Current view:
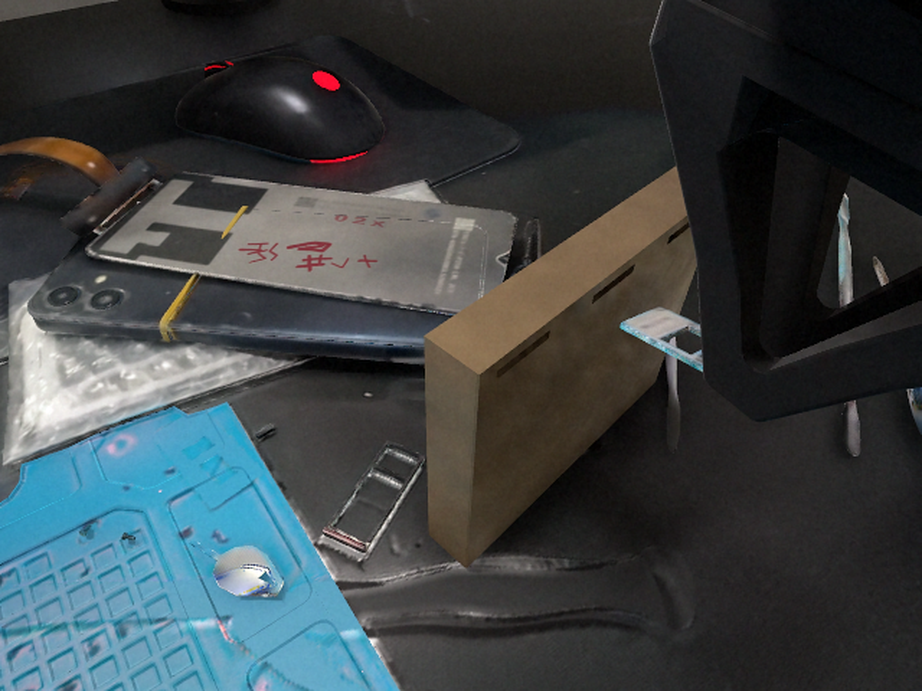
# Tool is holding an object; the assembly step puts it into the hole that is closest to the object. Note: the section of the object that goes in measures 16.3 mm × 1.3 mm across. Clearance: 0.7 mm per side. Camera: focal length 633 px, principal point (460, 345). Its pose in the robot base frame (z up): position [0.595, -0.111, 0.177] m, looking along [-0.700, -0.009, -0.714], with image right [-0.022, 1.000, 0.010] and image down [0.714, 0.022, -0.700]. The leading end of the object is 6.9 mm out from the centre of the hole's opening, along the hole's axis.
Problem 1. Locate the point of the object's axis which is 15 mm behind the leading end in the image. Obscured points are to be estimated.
(690, 341)
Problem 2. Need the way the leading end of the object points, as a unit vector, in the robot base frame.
[-0.77, -0.61, -0.19]
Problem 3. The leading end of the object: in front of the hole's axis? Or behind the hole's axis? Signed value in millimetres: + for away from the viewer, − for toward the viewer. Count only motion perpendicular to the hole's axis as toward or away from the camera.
8
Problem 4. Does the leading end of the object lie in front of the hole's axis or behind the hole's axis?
Behind
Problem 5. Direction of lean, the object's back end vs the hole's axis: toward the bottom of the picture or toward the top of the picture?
Up
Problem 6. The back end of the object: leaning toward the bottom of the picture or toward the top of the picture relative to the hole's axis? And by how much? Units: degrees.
Up, 2°
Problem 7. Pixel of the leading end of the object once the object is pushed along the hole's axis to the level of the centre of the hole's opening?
(615, 302)
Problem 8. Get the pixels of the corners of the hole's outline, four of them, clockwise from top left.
(593, 295), (635, 263), (632, 271), (591, 304)
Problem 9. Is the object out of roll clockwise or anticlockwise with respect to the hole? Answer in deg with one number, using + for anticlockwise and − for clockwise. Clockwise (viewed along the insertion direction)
-10
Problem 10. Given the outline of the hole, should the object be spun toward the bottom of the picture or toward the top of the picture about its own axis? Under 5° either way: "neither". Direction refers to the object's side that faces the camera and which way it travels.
Down
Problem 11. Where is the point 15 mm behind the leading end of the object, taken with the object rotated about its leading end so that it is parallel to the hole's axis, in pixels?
(693, 346)
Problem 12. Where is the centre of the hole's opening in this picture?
(613, 283)
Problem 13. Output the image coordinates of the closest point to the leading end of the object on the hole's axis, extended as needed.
(638, 296)
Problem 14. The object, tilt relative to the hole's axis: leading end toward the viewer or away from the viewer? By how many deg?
Away, 14°
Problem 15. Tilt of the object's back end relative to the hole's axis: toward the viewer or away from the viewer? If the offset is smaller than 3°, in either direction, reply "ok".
Toward
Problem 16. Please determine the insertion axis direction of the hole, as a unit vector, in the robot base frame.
[-0.68, -0.74, 0.00]
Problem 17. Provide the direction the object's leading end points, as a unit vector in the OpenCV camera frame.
[-0.60, -0.43, 0.68]
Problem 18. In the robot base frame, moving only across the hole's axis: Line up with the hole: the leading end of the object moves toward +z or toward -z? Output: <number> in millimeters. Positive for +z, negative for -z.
8
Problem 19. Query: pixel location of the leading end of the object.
(639, 315)
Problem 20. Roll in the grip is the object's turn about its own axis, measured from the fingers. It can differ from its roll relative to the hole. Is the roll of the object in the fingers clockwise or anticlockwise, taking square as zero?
Clockwise
